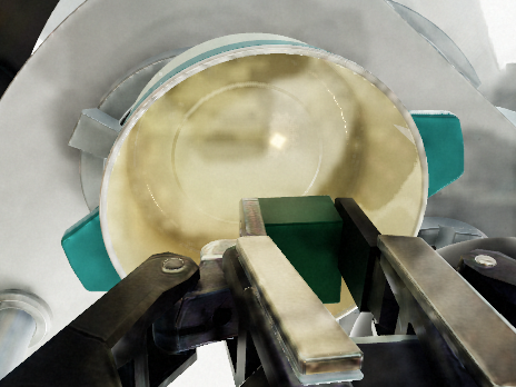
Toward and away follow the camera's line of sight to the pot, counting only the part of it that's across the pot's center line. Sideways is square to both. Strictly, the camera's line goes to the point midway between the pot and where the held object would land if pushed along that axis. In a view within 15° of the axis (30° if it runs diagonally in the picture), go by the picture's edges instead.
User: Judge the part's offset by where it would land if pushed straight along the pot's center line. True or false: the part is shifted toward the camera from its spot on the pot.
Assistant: False
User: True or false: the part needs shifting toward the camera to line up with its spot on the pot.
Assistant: True
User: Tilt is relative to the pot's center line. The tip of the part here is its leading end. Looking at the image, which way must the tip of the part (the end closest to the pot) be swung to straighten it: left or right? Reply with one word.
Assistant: left
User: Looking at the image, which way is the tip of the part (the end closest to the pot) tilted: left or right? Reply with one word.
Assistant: right
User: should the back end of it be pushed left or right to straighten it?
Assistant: right
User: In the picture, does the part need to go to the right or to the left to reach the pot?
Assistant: It needs to go to the left.
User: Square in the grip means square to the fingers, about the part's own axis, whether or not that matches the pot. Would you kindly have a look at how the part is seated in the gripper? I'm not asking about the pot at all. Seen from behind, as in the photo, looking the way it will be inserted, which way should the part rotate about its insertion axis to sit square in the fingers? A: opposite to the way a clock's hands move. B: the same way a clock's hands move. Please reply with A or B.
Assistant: B
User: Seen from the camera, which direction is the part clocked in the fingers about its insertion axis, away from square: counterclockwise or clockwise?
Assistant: counterclockwise
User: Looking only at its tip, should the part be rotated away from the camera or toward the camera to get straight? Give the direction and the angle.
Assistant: Toward the camera, 4.4°
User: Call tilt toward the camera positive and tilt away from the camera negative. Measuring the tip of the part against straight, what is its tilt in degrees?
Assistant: -4.4°
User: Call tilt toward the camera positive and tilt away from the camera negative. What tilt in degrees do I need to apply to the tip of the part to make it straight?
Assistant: +4.4°
